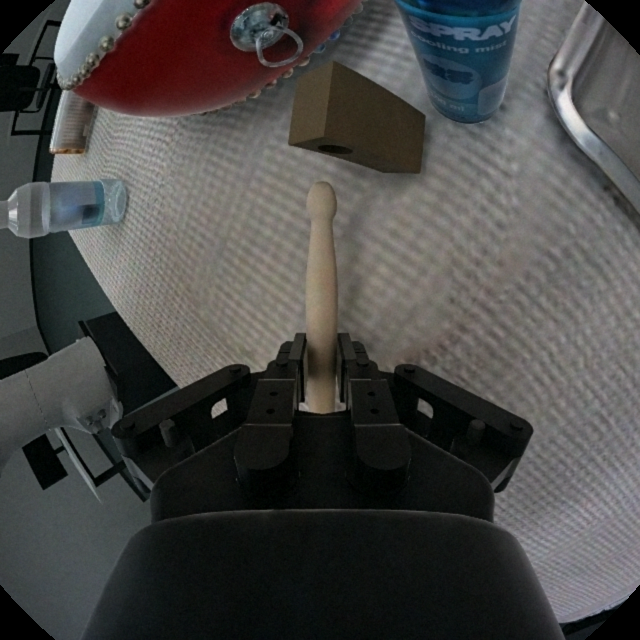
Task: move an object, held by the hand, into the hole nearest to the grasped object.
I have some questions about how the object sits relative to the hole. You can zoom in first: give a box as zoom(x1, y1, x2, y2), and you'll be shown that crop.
zoom(240, 120, 440, 320)
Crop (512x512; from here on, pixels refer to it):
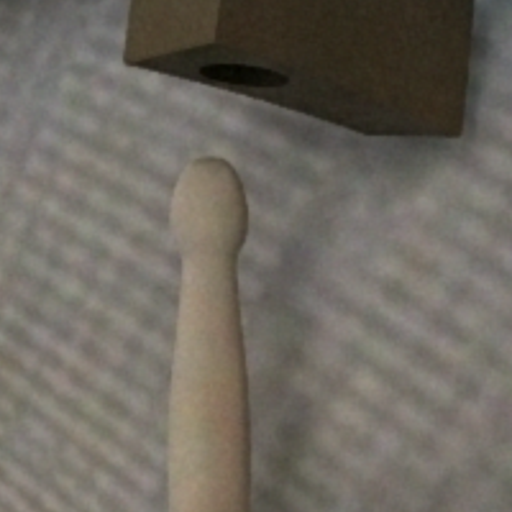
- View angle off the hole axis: 76.2 degrees
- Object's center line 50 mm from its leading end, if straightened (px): (178, 436)
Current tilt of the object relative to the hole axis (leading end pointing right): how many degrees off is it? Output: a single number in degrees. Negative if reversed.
-6.5
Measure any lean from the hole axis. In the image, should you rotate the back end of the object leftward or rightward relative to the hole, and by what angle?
Leftward, 6.5°
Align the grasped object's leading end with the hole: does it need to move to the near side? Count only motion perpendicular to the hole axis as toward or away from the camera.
Yes
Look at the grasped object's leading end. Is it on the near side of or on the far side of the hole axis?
Far side
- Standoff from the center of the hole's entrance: 0.0133 m
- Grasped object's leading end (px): (209, 156)
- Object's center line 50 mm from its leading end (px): (210, 434)
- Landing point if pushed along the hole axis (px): (218, 83)
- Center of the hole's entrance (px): (243, 75)
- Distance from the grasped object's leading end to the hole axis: 0.0091 m
